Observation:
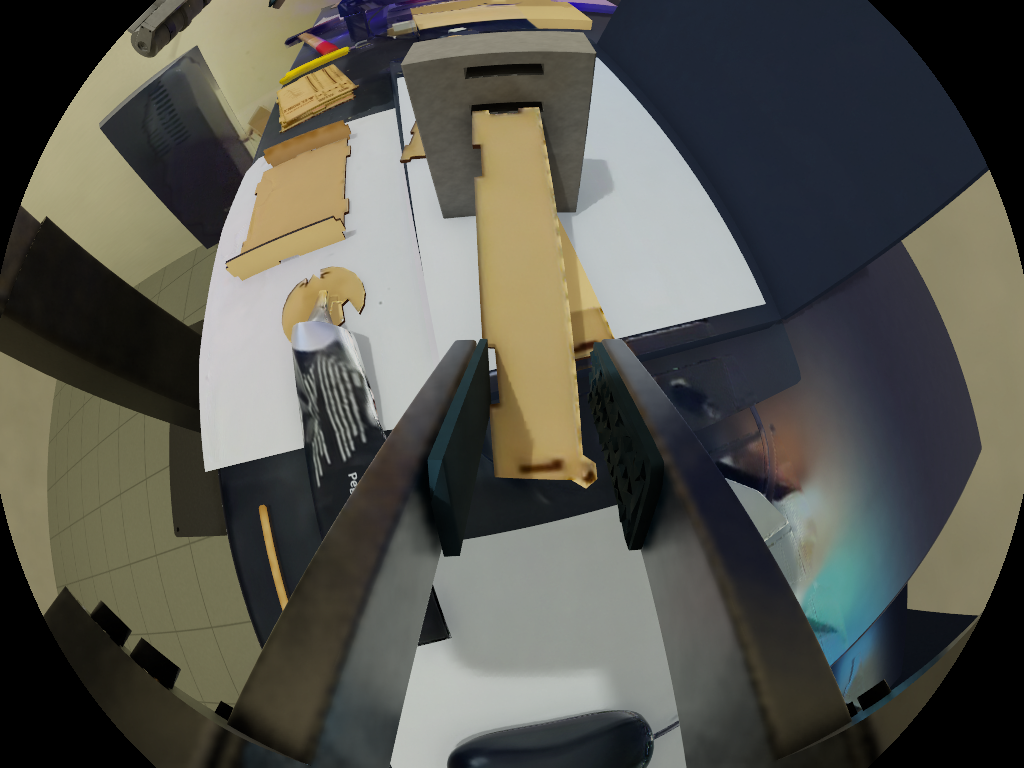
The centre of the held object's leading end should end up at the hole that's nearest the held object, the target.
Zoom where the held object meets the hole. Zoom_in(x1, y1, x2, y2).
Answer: zoom_in(400, 40, 690, 330)
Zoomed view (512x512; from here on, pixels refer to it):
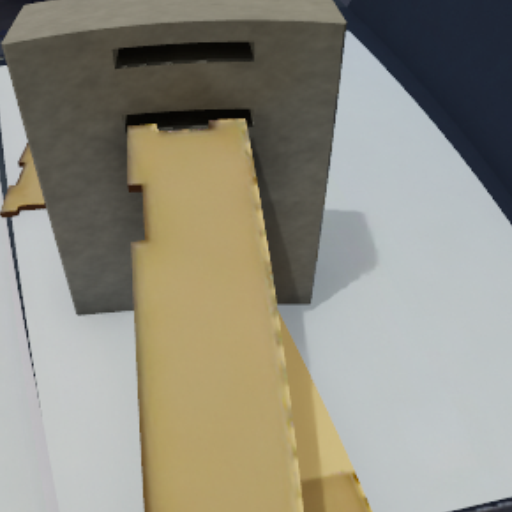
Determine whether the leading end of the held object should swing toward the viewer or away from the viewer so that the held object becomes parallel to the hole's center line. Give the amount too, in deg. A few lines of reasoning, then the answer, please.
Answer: If it were straight, the held object would be seen about 29° from end-on
It's seen about 41° from end-on
Its rear end leans 41 - 29 = 12° away from the viewer, so its leading end points toward the viewer
Answer: 12° away
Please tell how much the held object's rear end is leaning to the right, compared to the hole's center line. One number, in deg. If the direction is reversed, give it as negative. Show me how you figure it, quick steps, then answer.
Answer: Leading end at (186, 124)
50 mm back along its center line: (203, 307)
If it were straight, that would be at (191, 268)
The difference has a component of 10.4 px to the right
At about 5.94 px/mm, that's 10.4 / 5.94 = 1.8 mm
Its rear end leans asin(1.8 / 50) = 2° that way, so its leading end points to the left
Answer: 2
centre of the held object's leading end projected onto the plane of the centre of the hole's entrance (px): (186, 121)
